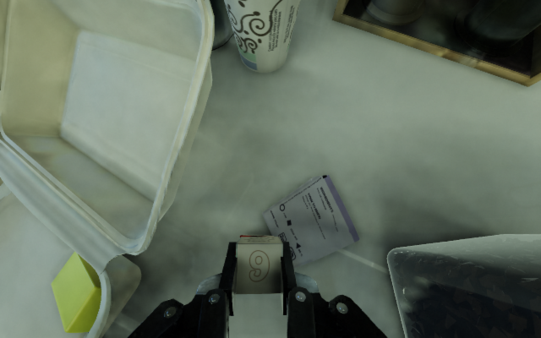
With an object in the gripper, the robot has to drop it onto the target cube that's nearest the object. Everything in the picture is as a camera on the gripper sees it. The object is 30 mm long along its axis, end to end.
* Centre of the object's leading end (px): (259, 256)
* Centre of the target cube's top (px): (256, 255)
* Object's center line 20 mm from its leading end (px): (259, 263)
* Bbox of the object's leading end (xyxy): [239, 236, 279, 277]
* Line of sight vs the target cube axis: 7°
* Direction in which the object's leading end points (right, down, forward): [-0.04, 0.19, 0.98]
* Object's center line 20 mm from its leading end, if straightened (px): (258, 260)
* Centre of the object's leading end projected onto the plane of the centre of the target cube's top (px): (260, 255)
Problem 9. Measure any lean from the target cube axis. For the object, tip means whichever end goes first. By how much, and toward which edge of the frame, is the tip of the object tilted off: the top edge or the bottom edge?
6° toward the top edge
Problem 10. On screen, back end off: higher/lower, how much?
Lower, 6°
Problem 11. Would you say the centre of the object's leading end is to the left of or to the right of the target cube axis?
Right
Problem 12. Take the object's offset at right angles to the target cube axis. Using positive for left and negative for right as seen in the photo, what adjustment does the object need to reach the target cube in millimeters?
+3 mm
